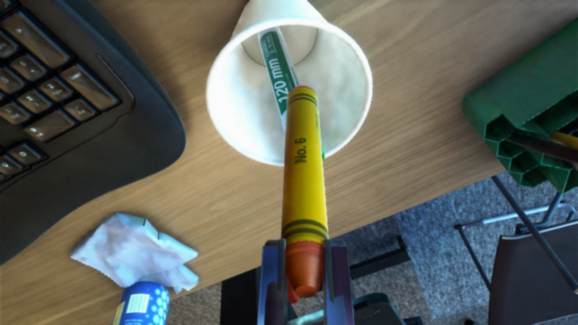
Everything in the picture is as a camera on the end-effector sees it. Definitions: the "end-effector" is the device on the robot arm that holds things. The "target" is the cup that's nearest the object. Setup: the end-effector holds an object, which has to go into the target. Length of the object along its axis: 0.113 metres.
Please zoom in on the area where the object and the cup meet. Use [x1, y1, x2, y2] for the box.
[180, 0, 470, 290]
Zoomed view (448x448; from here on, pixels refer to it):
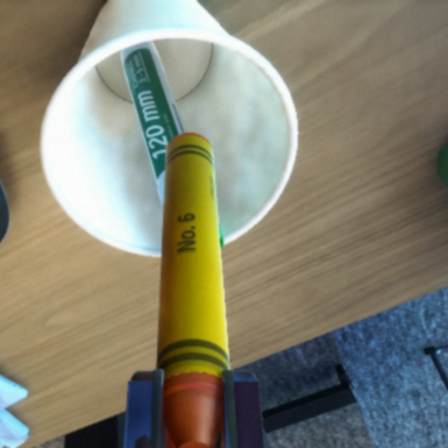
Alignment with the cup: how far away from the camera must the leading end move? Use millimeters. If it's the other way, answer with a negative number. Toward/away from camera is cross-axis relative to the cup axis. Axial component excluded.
2.5
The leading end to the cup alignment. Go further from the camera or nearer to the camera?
Further
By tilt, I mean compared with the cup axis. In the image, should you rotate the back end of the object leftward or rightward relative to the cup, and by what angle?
Rightward, 5°
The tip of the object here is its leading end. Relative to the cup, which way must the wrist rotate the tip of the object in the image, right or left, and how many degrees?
Left, 5 degrees
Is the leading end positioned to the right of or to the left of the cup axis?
Right
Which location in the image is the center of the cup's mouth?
[172, 157]
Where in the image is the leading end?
[189, 152]
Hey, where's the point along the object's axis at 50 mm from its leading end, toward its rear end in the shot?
[190, 244]
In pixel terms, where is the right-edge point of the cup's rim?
[290, 135]
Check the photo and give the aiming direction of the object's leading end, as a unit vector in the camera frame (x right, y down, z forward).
[0.02, -0.63, 0.77]
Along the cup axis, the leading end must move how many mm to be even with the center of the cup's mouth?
2.8 mm
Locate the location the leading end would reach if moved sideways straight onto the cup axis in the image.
[172, 162]
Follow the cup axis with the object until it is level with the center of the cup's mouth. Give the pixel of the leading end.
[188, 148]
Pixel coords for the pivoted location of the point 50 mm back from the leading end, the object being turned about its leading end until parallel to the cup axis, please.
[208, 243]
